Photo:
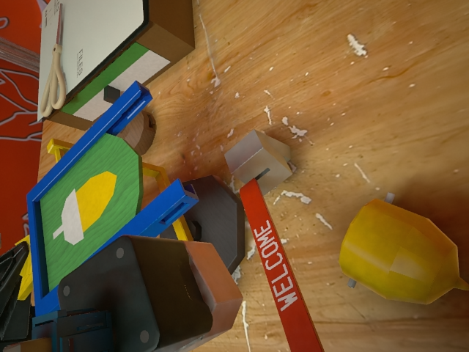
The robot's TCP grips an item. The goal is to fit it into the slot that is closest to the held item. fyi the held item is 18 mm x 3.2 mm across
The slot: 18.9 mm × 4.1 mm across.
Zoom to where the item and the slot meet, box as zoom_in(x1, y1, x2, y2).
zoom_in(200, 140, 300, 240)
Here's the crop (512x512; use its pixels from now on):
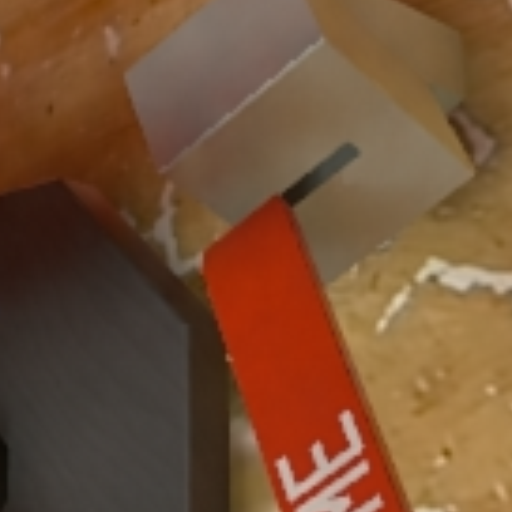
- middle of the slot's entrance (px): (310, 181)
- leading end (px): (241, 223)
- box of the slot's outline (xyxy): [259, 140, 362, 221]
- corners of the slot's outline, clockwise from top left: (259, 210), (348, 140), (362, 152), (274, 221)
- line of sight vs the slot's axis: 46°
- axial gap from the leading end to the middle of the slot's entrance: 3.1 mm
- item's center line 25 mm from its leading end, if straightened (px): (284, 334)
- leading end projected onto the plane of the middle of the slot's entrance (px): (236, 211)
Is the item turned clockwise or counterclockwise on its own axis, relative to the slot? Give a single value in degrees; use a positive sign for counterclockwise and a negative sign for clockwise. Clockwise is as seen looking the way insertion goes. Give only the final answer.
2
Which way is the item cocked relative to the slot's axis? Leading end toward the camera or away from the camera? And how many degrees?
0°
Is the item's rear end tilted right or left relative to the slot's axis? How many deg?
1° left
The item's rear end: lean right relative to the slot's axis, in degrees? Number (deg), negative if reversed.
-1
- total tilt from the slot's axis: 1°
